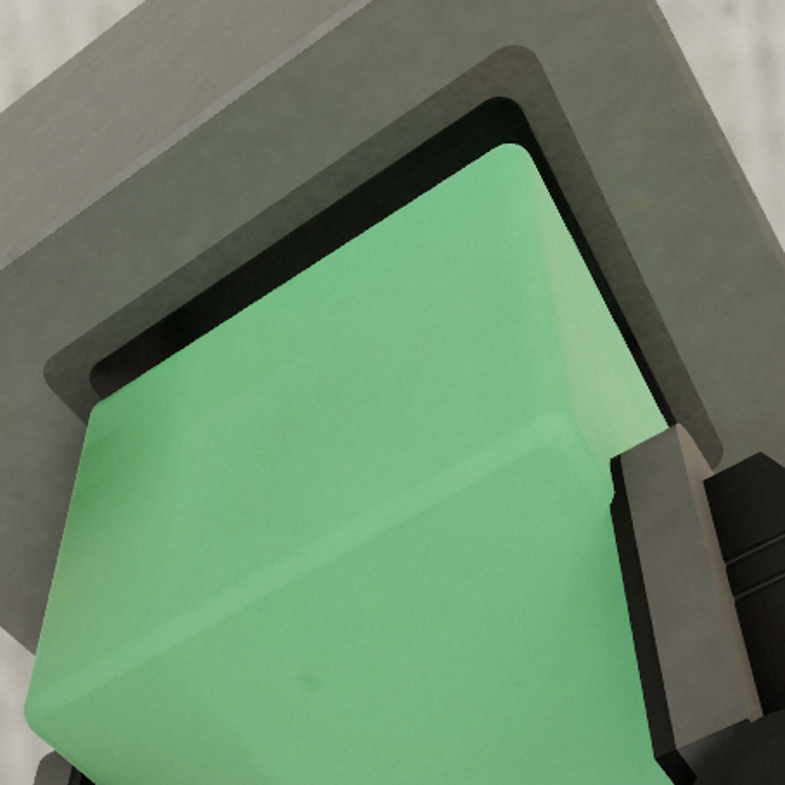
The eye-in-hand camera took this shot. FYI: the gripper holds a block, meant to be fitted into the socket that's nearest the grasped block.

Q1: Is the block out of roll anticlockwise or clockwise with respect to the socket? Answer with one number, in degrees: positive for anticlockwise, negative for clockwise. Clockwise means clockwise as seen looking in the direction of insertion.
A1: 0
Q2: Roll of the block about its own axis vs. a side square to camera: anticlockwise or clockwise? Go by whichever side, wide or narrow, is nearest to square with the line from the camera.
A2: Anticlockwise
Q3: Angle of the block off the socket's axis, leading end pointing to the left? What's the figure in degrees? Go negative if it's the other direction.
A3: -3
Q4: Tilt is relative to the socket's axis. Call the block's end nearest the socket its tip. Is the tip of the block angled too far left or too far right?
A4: Too far right
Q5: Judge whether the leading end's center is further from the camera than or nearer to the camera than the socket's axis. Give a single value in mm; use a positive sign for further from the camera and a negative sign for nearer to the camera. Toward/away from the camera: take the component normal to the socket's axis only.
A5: -0.2
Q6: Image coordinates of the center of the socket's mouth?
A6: [412, 411]
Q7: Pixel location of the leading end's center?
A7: [419, 451]
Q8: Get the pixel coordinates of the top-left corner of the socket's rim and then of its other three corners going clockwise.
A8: [78, 375], [502, 88], [720, 447], [342, 652]
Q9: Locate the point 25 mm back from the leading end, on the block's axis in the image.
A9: [423, 589]
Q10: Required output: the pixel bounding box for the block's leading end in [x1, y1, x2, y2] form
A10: [81, 129, 737, 687]
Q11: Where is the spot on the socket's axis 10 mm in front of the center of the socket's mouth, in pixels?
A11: [418, 459]
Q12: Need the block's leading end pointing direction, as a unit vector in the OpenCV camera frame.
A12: [-0.01, -0.71, 0.70]
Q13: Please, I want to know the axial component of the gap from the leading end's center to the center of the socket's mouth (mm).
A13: 8.6
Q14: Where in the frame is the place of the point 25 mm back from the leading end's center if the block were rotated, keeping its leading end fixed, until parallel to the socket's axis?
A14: [436, 589]
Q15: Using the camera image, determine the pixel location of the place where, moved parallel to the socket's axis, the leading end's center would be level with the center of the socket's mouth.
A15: [414, 410]
